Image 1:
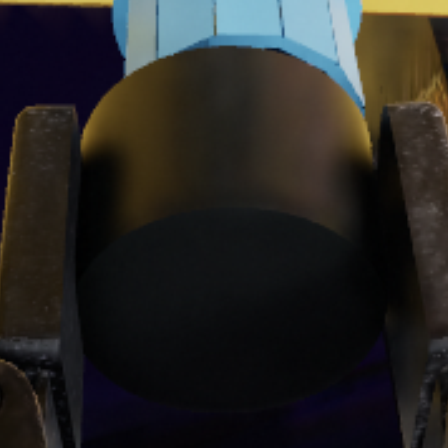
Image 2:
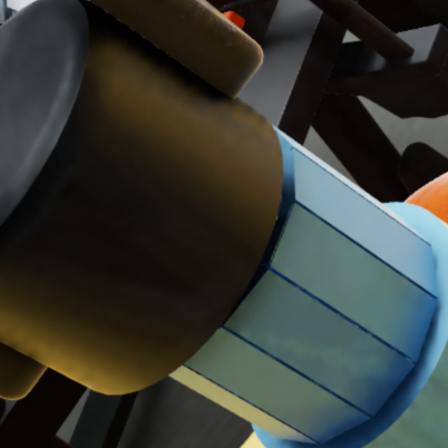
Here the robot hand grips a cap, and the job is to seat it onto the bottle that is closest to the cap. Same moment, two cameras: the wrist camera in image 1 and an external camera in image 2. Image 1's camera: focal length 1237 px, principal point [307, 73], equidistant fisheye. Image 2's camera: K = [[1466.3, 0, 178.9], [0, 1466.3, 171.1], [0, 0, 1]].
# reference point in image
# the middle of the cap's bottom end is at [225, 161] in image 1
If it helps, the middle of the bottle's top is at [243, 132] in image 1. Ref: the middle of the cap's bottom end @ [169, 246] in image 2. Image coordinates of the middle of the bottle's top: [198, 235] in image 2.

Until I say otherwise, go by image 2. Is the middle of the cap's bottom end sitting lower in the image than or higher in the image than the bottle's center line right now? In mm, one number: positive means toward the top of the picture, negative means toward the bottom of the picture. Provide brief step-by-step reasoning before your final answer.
Leading end at [169, 246], bottle at [198, 235]
Gap along the axis ≈ 3.4 mm
Pushed straight on, it lands at [190, 259]
Its miss has a component of 23.8 px toward the bottom of the picture
Scale that way ≈ 8.47 px/mm
Offset = 23.8 / 8.47 = 2.8 mm
=> -2.8
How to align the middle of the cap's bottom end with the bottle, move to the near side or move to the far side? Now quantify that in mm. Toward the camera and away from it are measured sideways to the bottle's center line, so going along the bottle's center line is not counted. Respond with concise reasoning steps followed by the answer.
Image 2: leading end at [169, 246], bottle at [198, 235]
Image 1: leading end at [225, 161], bottle at [243, 132]
Let g be the gap along the axis, d the offset away from image 2's camera, and s the offset downward in image 2
s ≈ 2.8 mm
In image 2 it looks 2.1 mm out along the axis: 0.85 g + 0.52 d = 2.1
In image 1 it looks 3.6 mm out along the axis: 0.65 g - 0.75 d + 0.07 s = 3.6
Solving: g = 3.4 mm, d = -1.6 mm
=> 1.6 mm to the far side
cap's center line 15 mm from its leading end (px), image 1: [228, 246]
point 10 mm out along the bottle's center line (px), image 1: [247, 185]
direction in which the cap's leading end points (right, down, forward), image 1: [-0.08, -0.62, 0.78]
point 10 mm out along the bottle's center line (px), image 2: [135, 195]
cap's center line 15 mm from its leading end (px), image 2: [71, 185]
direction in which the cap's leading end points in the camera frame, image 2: [0.73, 0.48, 0.49]
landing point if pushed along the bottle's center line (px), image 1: [224, 143]
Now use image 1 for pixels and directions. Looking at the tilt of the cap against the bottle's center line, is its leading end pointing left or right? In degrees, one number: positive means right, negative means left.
0
